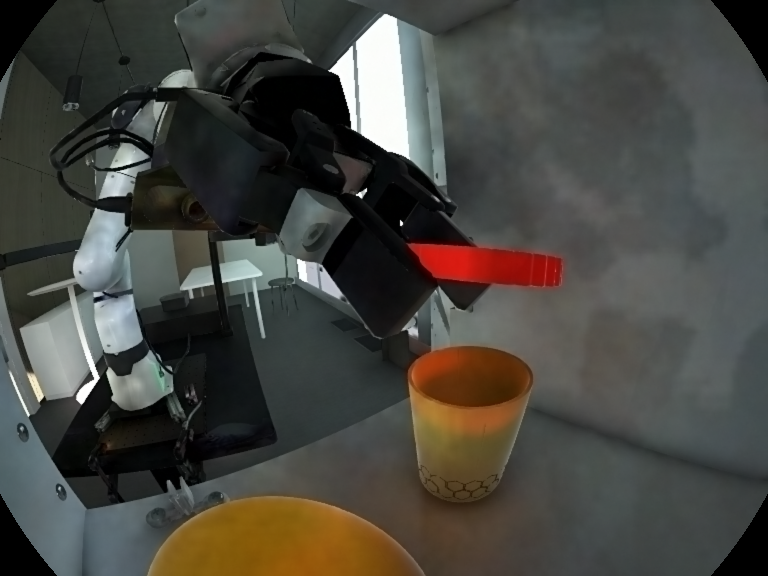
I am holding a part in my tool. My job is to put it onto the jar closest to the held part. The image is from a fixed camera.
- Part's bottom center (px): [477, 276]
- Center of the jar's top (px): [471, 371]
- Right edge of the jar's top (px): [533, 373]
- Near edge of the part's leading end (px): [479, 283]
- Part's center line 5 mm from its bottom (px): [479, 259]
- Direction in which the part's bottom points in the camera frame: [-0.06, 0.99, 0.12]
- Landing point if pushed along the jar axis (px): [473, 379]
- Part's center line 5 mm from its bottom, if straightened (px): [477, 259]
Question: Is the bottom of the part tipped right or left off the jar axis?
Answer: Left
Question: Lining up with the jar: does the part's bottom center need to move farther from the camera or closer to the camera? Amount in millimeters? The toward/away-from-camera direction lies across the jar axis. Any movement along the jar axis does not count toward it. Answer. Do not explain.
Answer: 5.3 mm farther
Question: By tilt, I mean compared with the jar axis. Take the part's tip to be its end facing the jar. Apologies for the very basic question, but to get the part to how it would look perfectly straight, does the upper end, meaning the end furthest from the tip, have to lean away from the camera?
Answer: No
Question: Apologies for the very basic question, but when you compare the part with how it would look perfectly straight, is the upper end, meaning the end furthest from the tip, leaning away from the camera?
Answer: Yes
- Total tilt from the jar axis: 9°
